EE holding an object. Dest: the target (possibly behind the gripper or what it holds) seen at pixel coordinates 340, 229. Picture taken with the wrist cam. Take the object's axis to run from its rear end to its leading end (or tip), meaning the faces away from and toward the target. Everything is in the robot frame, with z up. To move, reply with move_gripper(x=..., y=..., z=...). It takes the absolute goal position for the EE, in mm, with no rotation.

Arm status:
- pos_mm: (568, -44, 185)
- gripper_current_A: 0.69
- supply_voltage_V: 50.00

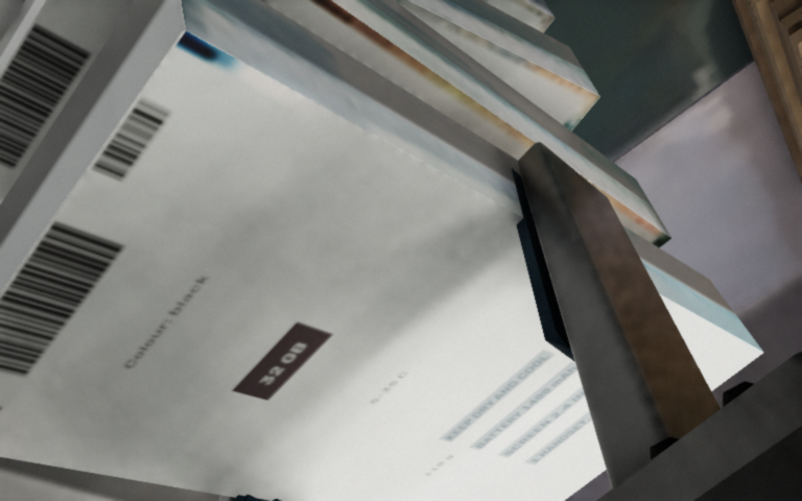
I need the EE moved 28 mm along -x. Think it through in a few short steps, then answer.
Now at (568, -44, 185)
Move by (-28, 0, 0)
x: 568 - 28 = 540
y: -44 + 0 = -44
z: 185 + 0 = 185
Answer: move_gripper(x=540, y=-44, z=185)
